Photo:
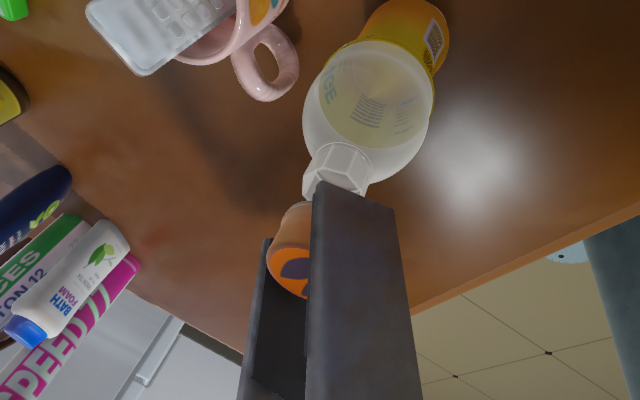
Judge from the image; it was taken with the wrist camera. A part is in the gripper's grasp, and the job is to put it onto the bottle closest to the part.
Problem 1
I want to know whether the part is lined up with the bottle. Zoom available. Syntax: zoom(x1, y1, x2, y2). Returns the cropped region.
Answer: zoom(240, 120, 450, 330)
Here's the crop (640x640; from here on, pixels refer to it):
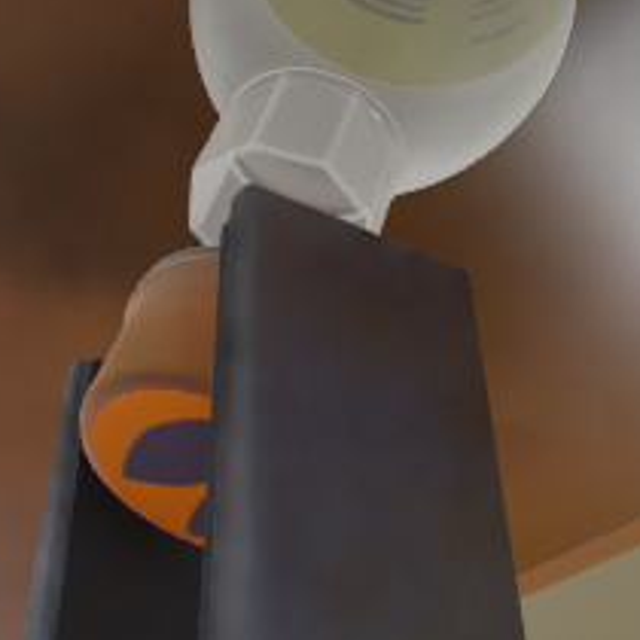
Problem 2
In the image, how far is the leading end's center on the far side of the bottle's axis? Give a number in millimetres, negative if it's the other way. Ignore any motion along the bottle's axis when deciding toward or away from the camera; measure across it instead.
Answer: -3.2
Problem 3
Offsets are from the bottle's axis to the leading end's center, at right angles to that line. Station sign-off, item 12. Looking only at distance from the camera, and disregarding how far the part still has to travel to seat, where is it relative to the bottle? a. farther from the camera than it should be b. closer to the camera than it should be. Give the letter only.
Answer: b
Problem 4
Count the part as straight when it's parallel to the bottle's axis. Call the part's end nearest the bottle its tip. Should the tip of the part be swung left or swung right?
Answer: It should be swung left.
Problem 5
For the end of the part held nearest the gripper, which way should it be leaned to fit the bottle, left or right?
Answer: right
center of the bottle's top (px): (279, 224)
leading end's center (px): (261, 348)
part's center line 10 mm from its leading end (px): (233, 409)
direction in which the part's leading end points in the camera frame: [0.33, -0.64, 0.70]
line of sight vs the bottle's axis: 44°
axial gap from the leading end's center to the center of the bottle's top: 24.8 mm
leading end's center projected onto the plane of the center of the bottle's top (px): (311, 219)
